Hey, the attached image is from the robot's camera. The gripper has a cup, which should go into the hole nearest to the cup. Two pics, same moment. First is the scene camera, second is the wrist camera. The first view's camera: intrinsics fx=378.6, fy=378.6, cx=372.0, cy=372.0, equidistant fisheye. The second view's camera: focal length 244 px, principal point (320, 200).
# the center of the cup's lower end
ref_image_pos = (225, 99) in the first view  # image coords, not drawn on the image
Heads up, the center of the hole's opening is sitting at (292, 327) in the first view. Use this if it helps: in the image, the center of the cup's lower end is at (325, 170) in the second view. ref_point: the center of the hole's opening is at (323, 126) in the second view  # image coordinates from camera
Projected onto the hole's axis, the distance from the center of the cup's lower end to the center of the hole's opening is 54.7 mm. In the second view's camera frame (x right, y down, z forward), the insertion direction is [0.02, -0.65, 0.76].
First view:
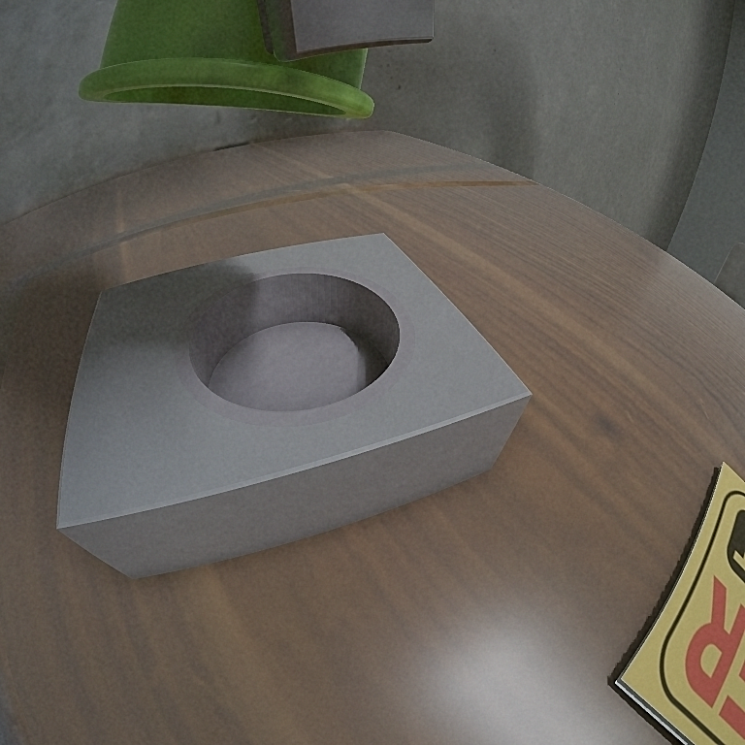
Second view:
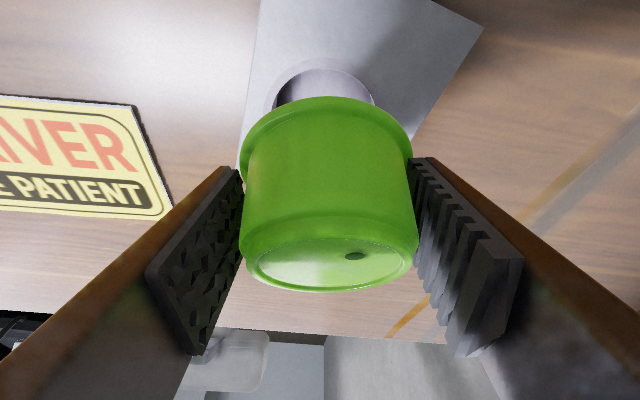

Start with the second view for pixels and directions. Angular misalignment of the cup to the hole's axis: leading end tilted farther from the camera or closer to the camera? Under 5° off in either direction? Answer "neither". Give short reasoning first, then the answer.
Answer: Leading end at (325, 170)
30 mm back along its center line: (328, 266)
If it were straight, that would be at (325, 249)
The difference has a component of 20.7 px farther from the camera
At about 2.73 px/mm, that's 20.7 / 2.73 = 7.6 mm
Its tail end leans asin(7.6 / 30) = 15° that way, so its leading end points closer to the camera
Final answer: Closer
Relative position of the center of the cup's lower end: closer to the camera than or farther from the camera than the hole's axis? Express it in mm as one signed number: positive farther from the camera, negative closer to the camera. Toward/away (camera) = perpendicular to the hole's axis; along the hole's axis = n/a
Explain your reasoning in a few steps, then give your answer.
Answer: The second view: leading end at (325, 170), hole at (323, 126)
The first view: leading end at (225, 99), hole at (292, 327)
Let g be the gap along the axis, d the offset away from the second view's camera, and s the offset to the right in the second view
s ≈ 1.1 mm
In the second view it looks 12.9 mm out along the axis: 0.4 g + 0.92 d - 0.01 s = 12.9
In the first view it looks 40.6 mm out along the axis: 0.79 g + 0.3 d + 0.54 s = 40.6
Solving: g = 54.3 mm, d = -9.6 mm
Final answer: -9.6
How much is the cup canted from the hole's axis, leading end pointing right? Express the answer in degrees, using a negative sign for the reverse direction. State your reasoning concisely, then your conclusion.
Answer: Leading end at (325, 170)
30 mm back along its center line: (328, 266)
If it were straight, that would be at (325, 249)
The difference has a component of 4.5 px right
At about 4.49 px/mm, that's 4.5 / 4.49 = 1.0 mm
Its tail end leans asin(1.0 / 30) = 2° that way, so its leading end points left
Final answer: -2
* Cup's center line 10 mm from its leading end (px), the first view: (236, 46)
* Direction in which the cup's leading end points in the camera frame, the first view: [-0.22, 0.81, 0.55]
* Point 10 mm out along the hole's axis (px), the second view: (323, 135)
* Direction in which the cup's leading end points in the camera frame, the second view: [-0.01, -0.82, 0.57]
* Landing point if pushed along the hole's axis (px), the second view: (326, 106)
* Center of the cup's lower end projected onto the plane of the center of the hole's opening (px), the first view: (256, 341)
